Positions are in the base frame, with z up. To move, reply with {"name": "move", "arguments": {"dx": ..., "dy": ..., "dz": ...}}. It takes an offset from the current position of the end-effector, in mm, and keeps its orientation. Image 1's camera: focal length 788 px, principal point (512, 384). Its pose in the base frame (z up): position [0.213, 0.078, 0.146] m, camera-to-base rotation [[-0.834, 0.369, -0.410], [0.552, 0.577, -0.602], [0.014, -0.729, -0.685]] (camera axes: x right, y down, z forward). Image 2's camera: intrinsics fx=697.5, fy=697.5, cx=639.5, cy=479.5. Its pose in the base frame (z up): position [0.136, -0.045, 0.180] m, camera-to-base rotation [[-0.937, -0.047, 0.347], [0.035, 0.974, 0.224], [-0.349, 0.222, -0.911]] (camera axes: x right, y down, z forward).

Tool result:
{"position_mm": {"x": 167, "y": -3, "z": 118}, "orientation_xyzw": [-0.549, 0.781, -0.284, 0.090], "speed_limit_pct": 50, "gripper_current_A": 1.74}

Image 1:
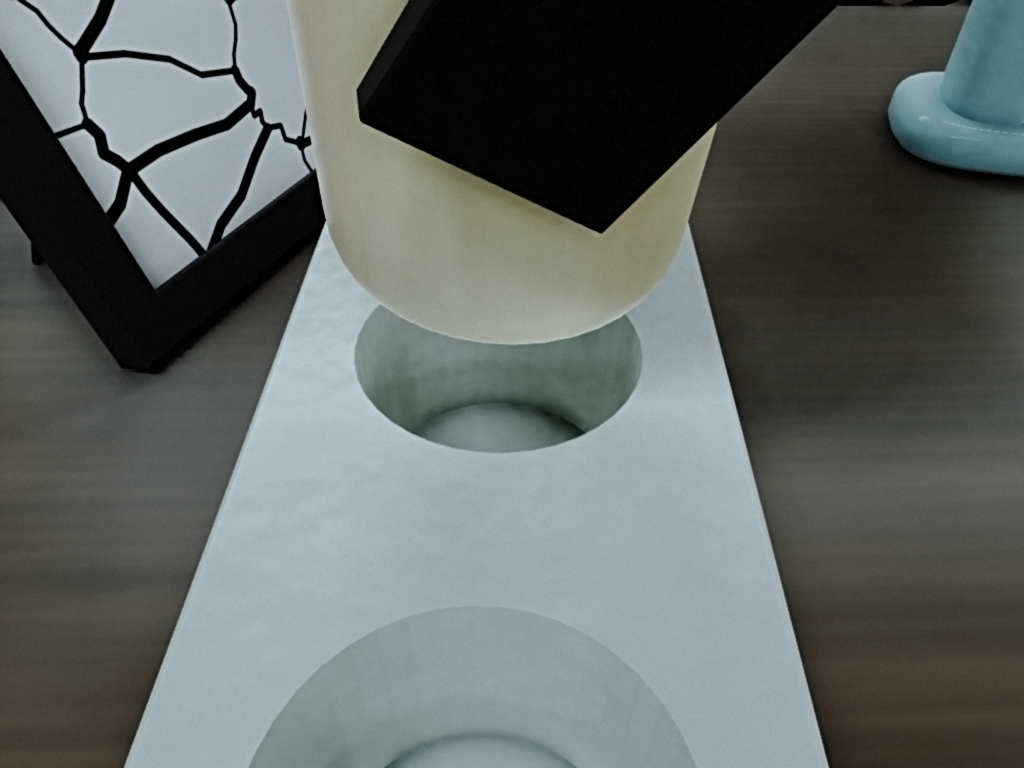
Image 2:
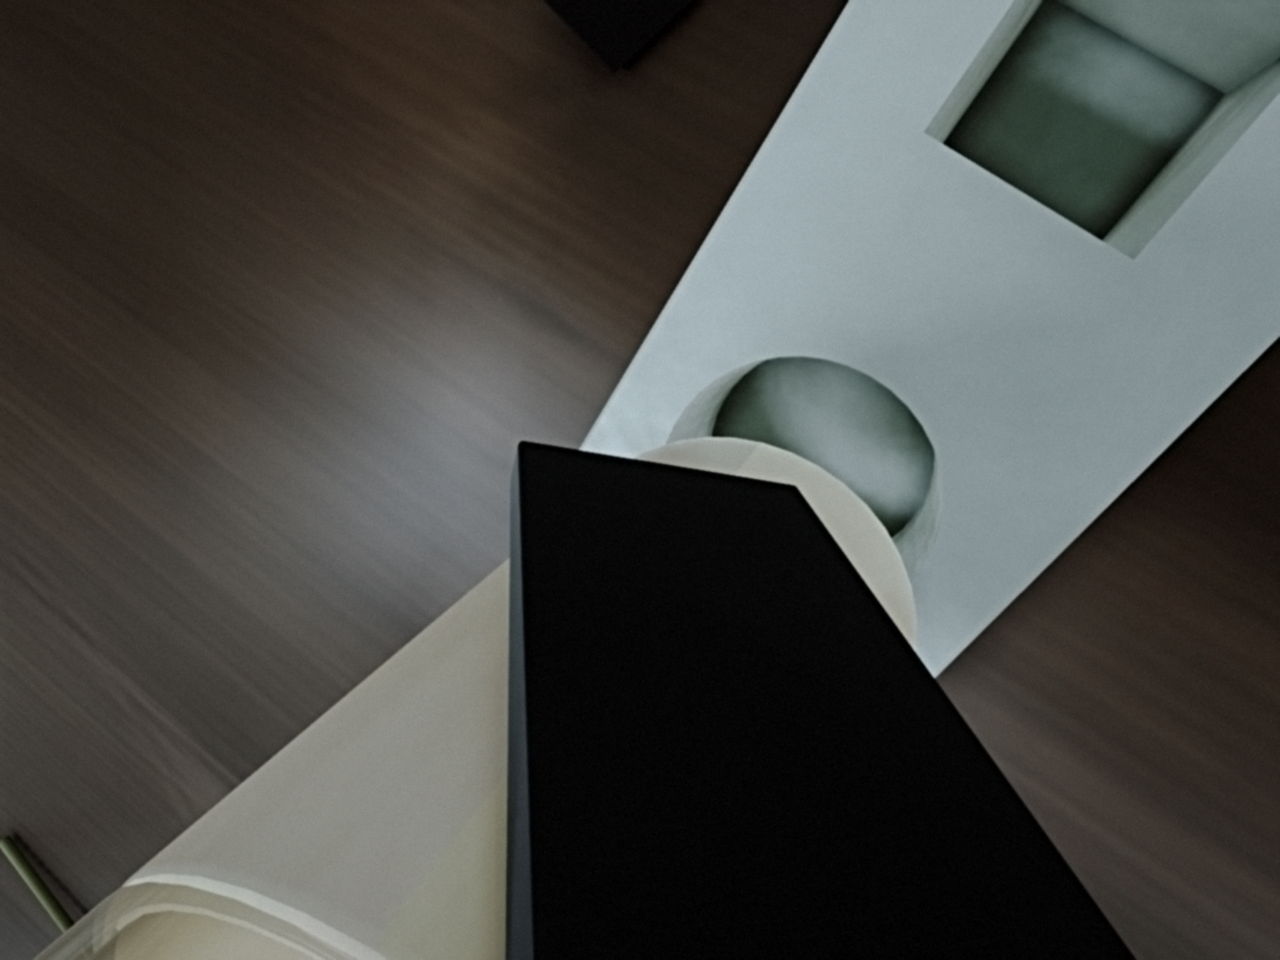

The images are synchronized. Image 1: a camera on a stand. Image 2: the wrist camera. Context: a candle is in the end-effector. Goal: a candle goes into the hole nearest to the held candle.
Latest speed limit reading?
50%
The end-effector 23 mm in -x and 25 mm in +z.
{"name": "move", "arguments": {"dx": -23, "dy": 0, "dz": 25}}
